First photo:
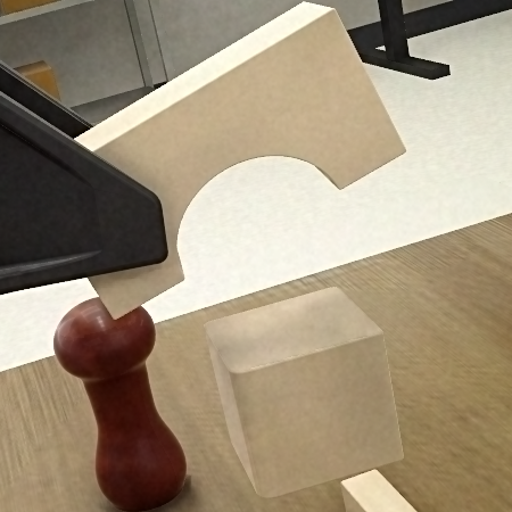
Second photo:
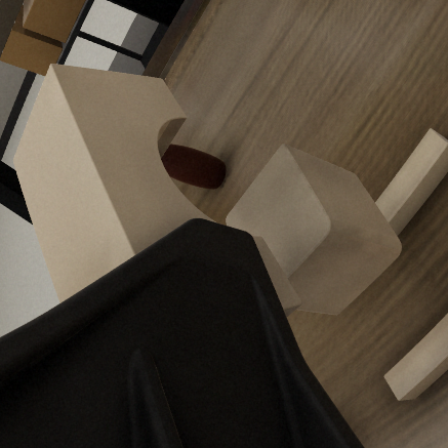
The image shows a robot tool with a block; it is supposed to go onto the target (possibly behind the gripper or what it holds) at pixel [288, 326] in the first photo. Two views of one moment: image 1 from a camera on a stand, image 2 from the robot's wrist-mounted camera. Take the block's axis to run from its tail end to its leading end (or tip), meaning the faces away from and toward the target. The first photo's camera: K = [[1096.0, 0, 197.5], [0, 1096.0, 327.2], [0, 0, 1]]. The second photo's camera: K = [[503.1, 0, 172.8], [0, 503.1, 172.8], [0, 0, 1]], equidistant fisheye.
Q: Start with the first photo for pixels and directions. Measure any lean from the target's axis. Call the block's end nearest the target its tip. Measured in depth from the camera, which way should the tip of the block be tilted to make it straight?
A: Away from the camera
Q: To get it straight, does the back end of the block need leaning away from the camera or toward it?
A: Toward the camera
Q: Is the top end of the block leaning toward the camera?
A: No
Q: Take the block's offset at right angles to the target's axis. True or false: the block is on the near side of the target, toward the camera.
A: False
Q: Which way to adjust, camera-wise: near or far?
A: Near.
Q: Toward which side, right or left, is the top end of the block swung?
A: left
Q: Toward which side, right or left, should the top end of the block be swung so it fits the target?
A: right
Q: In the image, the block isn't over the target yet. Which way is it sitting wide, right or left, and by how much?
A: Left, 3.2 mm
